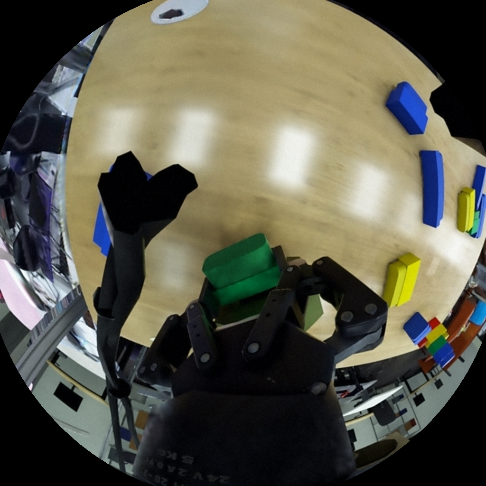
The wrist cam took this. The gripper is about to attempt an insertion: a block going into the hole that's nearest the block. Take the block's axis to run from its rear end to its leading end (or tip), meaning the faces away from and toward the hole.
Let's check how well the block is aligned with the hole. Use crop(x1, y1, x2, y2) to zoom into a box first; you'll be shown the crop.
crop(180, 200, 330, 350)
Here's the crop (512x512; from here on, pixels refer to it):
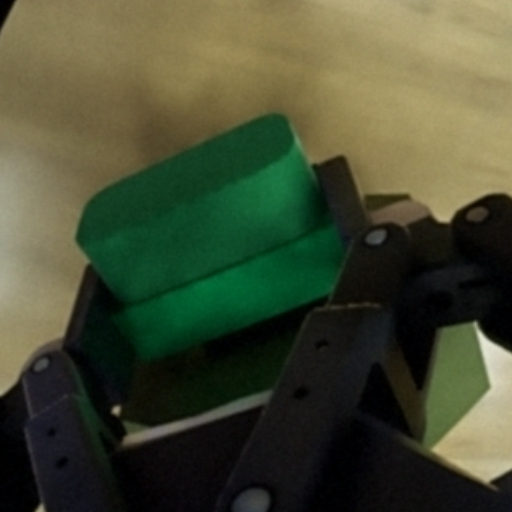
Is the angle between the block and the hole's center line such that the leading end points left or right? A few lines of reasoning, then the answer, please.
Leading end at (246, 287)
30 mm back along its center line: (196, 205)
If it were straight, that would be at (198, 200)
The difference has a component of 3.5 px left
At about 3.94 px/mm, that's 3.5 / 3.94 = 0.9 mm
Its rear end leans asin(0.9 / 30) = 2° that way, so its leading end points right
Final answer: Right
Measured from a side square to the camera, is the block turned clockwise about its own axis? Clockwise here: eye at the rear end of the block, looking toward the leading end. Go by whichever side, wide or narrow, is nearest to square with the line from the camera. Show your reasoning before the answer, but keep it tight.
Across its leading end, its midline runs from (146, 325) to (352, 243)
Square to the camera, that would run from (148, 344) to (342, 227)
So it's rolled about 16° clockwise
Final answer: Yes
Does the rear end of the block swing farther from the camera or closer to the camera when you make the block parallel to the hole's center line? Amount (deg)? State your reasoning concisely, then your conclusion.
If it were straight, the block would be seen about 57° from end-on
It's seen about 53° from end-on
Its rear end leans 57 - 53 = 4° closer to the camera, so its leading end points farther from the camera
Final answer: 4° farther
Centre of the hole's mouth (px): (276, 300)
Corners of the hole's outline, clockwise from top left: (178, 303), (370, 228), (396, 292), (170, 374)
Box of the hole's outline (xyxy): [170, 228, 396, 374]
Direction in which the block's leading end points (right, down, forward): [0.44, 0.80, 0.40]
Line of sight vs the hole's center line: 55°
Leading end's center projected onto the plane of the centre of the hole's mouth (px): (258, 309)
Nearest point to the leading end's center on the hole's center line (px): (264, 277)
